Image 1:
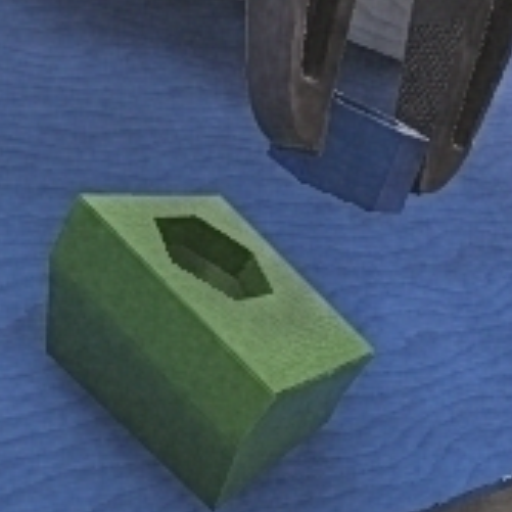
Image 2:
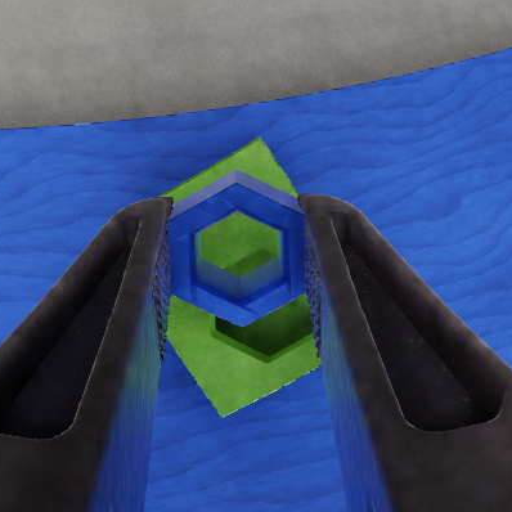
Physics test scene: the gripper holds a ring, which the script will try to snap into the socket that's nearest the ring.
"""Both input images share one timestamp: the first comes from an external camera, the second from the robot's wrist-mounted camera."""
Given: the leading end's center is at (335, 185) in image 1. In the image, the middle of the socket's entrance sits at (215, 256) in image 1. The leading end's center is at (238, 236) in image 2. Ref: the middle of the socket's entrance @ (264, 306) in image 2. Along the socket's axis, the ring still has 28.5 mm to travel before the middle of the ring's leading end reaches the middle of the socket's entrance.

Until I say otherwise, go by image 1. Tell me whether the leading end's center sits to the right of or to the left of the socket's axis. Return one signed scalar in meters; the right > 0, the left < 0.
0.010
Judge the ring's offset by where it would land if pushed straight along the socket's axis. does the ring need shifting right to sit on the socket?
no
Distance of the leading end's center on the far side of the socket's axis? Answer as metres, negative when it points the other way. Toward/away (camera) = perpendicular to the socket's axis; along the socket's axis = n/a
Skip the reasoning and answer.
-0.012
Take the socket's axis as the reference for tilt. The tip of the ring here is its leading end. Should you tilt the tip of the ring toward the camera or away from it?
away
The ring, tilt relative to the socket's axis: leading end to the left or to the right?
right
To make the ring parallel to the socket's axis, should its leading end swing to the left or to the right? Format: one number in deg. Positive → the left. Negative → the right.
12.9
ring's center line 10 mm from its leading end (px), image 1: (358, 121)
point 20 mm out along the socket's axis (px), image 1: (269, 168)
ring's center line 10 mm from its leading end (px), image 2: (239, 253)
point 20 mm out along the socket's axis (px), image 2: (255, 322)
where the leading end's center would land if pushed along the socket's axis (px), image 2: (254, 231)
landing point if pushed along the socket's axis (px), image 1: (248, 315)
